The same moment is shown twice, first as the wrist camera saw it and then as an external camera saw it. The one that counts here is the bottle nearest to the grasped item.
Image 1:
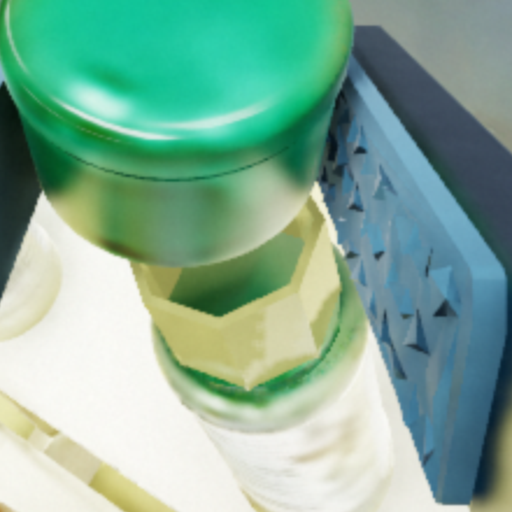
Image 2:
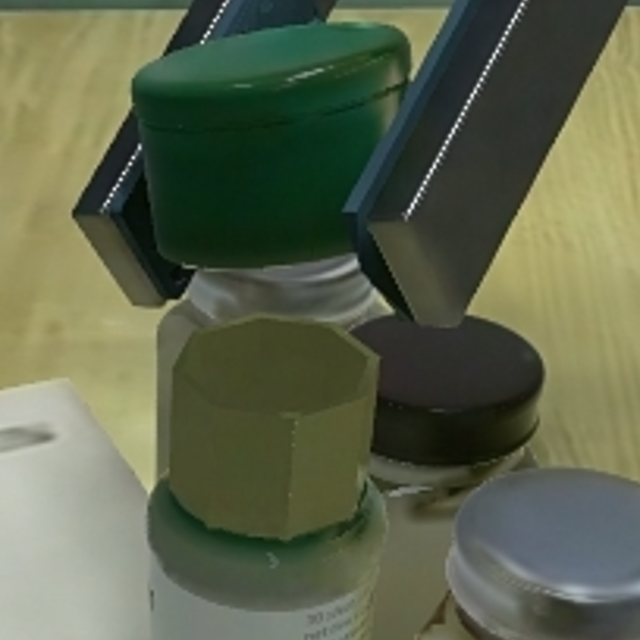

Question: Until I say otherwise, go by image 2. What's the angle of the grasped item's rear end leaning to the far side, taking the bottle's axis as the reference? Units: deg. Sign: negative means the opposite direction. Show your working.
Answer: If it were straight, the grasped item would be seen about 64° from end-on
It's seen about 75° from end-on
Its rear end leans 75 - 64 = 11° to the far side, so its lower end points to the near side
Answer: 11
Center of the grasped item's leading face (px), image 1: (176, 136)
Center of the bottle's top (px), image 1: (219, 228)
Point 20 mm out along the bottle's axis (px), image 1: (181, 140)
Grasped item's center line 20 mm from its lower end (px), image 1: (173, 20)
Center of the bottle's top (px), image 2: (276, 362)
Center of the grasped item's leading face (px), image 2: (287, 230)
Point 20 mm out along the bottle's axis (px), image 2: (285, 230)
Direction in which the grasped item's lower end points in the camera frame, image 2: [0.17, 0.88, 0.45]
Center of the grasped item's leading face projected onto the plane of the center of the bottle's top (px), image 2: (278, 365)
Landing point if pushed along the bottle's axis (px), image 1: (215, 226)
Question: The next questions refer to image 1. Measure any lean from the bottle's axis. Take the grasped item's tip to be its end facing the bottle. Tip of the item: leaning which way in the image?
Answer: Left
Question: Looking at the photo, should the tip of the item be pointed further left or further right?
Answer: It should be pointed further right.
